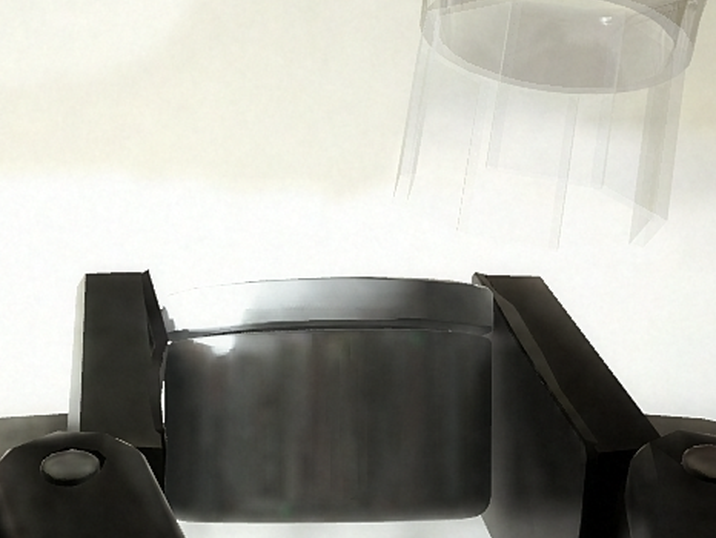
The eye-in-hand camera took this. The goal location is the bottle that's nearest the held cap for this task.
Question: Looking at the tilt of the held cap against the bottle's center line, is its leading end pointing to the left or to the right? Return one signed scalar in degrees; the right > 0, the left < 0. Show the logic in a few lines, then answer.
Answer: Leading end at (324, 296)
20 mm back along its center line: (332, 511)
If it were straight, that would be at (285, 506)
The difference has a component of 46.7 px to the right
At about 11.02 px/mm, that's 46.7 / 11.02 = 4.2 mm
Its tail end leans asin(4.2 / 20) = 12° that way, so its leading end points to the left
Final answer: -12

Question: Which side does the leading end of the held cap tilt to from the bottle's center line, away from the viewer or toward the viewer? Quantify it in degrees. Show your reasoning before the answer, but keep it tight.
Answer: If it were straight, the held cap would be seen about 77° from end-on
It's seen about 84° from end-on
Its tail end leans 84 - 77 = 7° away from the viewer, so its leading end points toward the viewer
Final answer: Toward, 7°

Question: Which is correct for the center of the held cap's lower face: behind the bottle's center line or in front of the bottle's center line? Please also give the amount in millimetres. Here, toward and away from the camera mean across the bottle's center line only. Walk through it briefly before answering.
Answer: Leading end at (324, 296), bottle at (523, 213)
Gap along the axis ≈ 12.3 mm
Pushed straight on, it lands at (347, 173)
Its miss has a component of 10.1 px toward the viewer
Scale that way ≈ 3.1 px/mm
Offset = 10.1 / 3.1 = 3.3 mm
Final answer: In front, 3.3 mm

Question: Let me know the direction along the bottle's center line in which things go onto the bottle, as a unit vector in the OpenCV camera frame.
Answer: [0.22, -0.94, 0.28]

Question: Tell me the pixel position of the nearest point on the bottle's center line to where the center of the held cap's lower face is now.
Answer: (504, 336)
